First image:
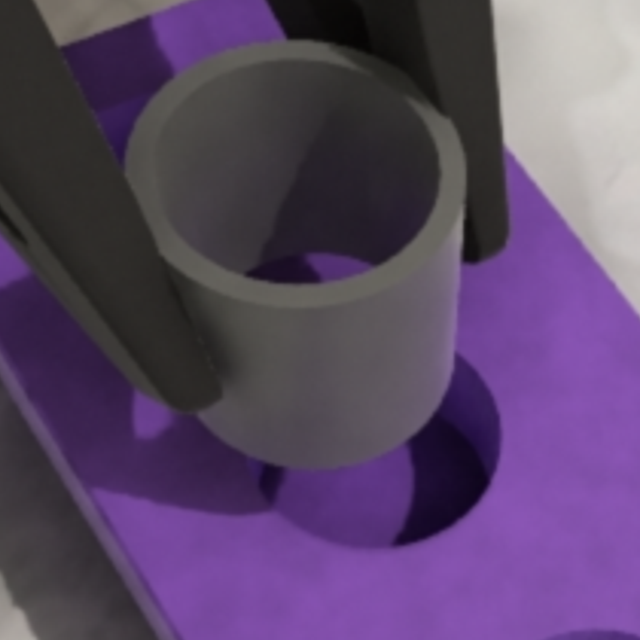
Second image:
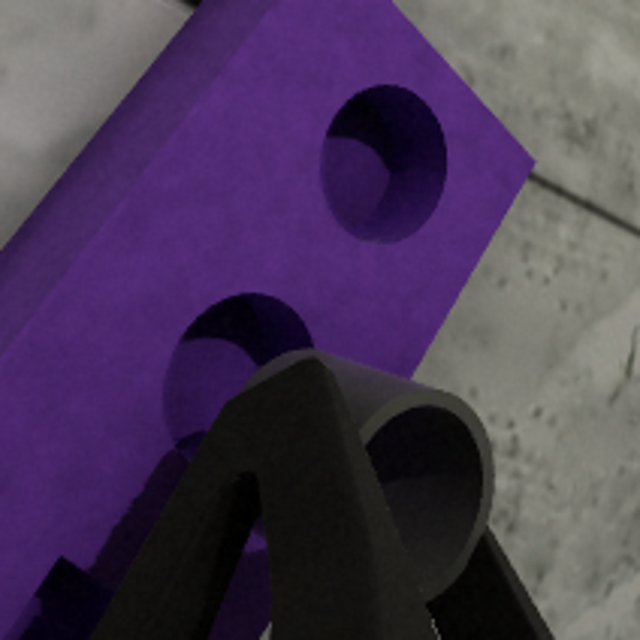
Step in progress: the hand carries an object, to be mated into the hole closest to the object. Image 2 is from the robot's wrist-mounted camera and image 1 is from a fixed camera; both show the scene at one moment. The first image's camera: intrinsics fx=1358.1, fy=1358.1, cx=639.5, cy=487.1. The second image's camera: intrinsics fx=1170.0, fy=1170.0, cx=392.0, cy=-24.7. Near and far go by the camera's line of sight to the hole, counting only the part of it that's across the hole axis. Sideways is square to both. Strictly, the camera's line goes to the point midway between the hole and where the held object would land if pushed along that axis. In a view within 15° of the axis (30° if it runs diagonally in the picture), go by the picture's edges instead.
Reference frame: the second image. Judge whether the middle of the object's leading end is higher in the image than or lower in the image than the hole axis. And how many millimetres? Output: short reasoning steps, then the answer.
Leading end at (298, 442), hole at (243, 383)
Gap along the axis ≈ 13.1 mm
Pushed straight in, it lands at (245, 419)
Its miss has a component of 32.6 px toward the bottom of the picture
Scale that way ≈ 7.95 px/mm
Offset = 32.6 / 7.95 = 4.1 mm
=> Lower, 4.1 mm
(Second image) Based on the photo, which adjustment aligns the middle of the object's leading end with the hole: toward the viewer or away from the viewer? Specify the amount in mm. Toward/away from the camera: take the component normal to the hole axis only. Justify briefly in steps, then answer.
The second image: leading end at (298, 442), hole at (243, 383)
The first image: leading end at (317, 348), hole at (375, 432)
Let g be the gap along the axis, d the offset away from the second image's camera, and s the offset downward in the second image
s ≈ 4.1 mm
In the second image it looks 9.2 mm out along the axis: 0.54 g + 0.84 d - 0.02 s = 9.2
In the first image it looks 7.2 mm out along the axis: 0.47 g - 0.61 d + 0.64 s = 7.2
Solving: g = 13.1 mm, d = 2.6 mm
=> Toward, 2.6 mm
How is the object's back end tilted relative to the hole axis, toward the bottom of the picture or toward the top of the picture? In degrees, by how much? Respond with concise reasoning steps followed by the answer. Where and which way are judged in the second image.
Leading end at (298, 442)
20 mm back along its center line: (394, 487)
If it were straight, that would be at (393, 485)
The difference has a component of 1.1 px toward the bottom of the picture
At about 9.61 px/mm, that's 1.1 / 9.61 = 0.1 mm
Its back end leans asin(0.1 / 20) = 0° that way
=> 0 deg
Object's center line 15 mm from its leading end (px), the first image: (307, 243)
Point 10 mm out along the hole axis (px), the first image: (374, 378)
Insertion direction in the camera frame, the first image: [-0.17, 0.43, 0.89]
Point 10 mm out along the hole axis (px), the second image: (282, 398)
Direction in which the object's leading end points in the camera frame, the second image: [-0.61, 0.07, 0.79]
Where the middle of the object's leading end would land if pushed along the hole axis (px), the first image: (323, 421)
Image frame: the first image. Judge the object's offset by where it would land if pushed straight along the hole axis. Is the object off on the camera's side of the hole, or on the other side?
the other side
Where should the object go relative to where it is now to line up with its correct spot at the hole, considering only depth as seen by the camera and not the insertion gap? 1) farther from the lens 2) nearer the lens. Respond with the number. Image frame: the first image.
2
